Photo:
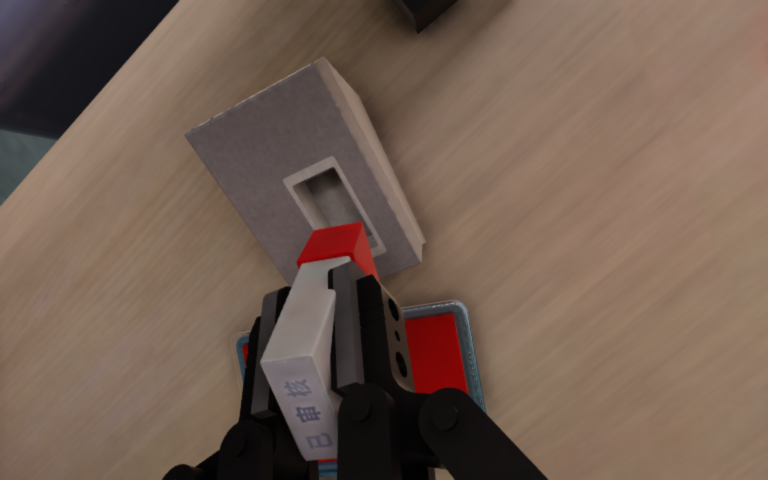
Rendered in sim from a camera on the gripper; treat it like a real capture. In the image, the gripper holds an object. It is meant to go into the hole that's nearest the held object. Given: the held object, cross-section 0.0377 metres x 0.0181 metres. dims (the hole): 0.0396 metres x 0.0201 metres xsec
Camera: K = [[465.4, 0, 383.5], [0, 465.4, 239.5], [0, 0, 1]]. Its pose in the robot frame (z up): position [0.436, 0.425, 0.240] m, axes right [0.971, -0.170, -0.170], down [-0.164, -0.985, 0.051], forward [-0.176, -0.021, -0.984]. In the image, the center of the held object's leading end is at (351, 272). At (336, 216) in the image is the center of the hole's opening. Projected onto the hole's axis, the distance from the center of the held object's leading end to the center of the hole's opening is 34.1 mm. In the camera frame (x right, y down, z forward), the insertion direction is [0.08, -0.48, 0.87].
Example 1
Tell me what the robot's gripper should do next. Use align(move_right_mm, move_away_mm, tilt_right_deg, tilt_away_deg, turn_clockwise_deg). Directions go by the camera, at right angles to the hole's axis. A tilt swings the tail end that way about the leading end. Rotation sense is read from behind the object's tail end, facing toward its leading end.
align(-12.1, -1.6, 2, 2, -13)
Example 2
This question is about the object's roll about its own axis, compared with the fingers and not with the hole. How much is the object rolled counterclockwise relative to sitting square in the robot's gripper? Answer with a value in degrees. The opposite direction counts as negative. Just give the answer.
-12
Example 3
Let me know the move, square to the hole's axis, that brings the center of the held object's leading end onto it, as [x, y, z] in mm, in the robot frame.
[-9.6, 6.7, 3.3]
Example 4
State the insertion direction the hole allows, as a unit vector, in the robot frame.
[0.00, 0.44, -0.90]
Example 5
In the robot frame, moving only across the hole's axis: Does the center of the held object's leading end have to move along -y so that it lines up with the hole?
no
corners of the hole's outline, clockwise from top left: (291, 186), (333, 166), (379, 245), (338, 261)
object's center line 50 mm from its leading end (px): (321, 368)
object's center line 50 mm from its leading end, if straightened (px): (325, 374)
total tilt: 2 deg
